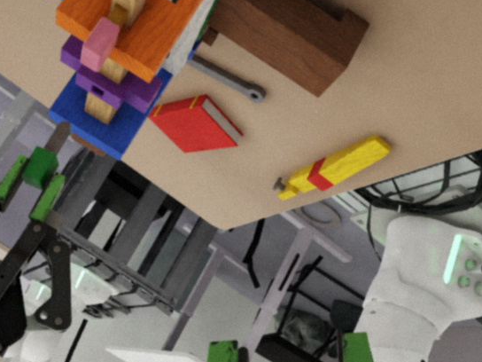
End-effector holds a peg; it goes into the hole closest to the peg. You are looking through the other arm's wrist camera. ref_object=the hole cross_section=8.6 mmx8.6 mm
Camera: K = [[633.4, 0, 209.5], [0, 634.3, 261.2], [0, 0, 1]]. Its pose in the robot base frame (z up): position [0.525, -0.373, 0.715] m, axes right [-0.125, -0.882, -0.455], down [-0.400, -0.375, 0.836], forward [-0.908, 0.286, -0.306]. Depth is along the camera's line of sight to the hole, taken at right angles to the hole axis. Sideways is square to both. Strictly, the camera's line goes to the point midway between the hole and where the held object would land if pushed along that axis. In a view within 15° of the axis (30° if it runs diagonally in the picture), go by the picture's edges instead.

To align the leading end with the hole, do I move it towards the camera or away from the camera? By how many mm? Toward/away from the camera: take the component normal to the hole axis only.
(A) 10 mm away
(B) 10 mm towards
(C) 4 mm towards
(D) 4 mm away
C

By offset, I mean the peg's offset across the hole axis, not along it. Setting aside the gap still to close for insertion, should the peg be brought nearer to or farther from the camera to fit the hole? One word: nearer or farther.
nearer

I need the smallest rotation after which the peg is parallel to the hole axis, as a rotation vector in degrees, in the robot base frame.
[-4, -2, 0]

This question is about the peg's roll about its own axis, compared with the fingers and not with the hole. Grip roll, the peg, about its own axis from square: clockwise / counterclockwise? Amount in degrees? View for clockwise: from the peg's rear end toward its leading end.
Unclear from this view: somewhere between 3° counterclockwise and 43° counterclockwise. I'd look again from closer, or from another side.

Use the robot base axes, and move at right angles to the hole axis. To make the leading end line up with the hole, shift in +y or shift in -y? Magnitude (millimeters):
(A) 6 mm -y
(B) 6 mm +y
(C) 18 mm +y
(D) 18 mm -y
A

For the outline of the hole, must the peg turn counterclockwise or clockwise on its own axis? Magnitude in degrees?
Unclear from this view: probably between 22° clockwise and 18° counterclockwise. I'd look again from closer, or from another side.

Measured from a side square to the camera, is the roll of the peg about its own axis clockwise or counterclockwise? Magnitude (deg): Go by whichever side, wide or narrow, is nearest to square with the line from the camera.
Can't tell exactly from this view: somewhere between 3° clockwise and 37° counterclockwise. I'd look again from closer, or from another side.
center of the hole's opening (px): [97, 91]
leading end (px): [67, 123]
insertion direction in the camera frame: [0.45, -0.84, 0.31]
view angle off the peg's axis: 65°

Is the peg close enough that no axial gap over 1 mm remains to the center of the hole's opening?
no
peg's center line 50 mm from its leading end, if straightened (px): [29, 179]
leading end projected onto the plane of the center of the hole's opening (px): [90, 89]
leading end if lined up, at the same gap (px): [74, 125]
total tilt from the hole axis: 4°
